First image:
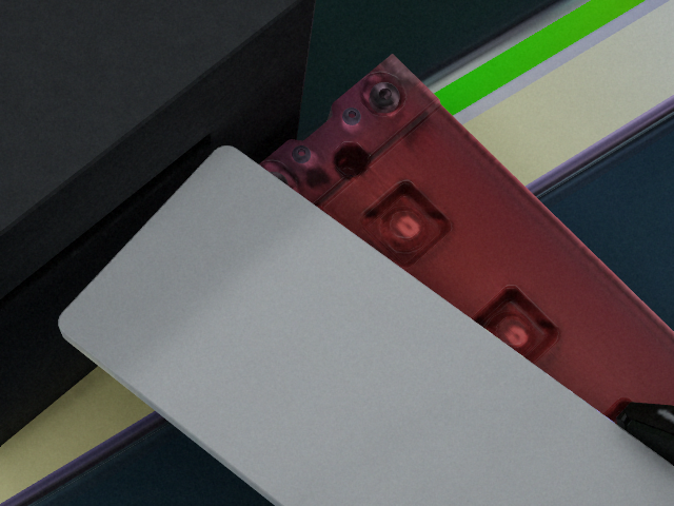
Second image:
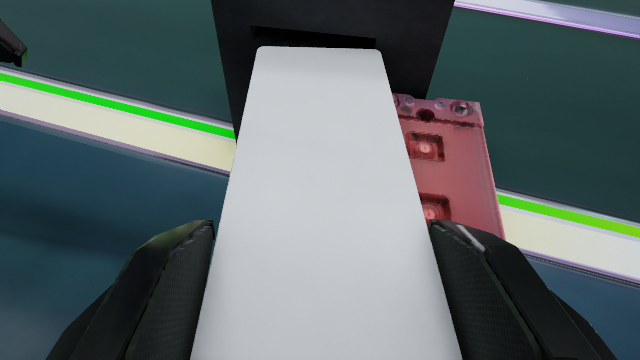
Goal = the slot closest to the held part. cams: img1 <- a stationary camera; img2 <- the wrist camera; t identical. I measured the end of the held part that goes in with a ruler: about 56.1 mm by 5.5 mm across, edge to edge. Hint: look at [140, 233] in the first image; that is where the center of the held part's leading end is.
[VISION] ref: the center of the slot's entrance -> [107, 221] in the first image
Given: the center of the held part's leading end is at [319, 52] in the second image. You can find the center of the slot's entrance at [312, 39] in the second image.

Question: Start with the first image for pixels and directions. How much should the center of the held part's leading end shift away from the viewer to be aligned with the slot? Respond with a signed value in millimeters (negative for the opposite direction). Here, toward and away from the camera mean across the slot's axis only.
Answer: -3.2
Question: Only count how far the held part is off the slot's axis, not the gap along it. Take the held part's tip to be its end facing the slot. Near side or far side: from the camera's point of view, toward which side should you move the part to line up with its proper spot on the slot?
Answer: Near side
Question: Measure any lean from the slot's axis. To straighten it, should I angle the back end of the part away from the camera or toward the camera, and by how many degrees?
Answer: Away from the camera, 5 degrees
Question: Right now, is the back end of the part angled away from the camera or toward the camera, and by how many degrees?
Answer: Toward the camera, 5 degrees
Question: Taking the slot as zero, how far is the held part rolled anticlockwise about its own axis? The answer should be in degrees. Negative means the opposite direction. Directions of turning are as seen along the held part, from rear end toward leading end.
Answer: 0
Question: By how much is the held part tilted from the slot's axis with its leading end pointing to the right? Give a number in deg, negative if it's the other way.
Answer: -9
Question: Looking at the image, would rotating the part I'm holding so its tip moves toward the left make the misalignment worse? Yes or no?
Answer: Yes
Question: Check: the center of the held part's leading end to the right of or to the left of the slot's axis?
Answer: right
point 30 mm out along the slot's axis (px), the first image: [200, 321]
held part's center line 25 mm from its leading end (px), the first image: [228, 300]
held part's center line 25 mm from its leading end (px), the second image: [319, 80]
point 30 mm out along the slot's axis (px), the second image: [302, 78]
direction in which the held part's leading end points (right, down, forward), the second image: [-0.01, -0.69, 0.72]
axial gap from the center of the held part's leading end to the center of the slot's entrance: 6.0 mm
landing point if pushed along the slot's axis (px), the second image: [320, 45]
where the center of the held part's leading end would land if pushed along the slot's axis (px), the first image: [122, 214]
